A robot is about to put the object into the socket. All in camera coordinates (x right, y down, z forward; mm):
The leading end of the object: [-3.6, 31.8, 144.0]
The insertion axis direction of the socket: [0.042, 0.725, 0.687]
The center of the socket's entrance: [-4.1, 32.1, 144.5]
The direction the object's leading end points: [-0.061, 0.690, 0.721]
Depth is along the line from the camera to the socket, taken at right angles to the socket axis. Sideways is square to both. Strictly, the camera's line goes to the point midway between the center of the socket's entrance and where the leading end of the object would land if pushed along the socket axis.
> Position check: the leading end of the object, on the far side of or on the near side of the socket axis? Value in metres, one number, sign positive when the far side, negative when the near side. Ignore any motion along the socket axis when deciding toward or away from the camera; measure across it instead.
-0.0002
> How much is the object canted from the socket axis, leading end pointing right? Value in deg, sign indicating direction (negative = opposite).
-6
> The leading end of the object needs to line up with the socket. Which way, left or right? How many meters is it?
0.0004 m left
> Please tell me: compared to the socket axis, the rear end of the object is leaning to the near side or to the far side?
near side
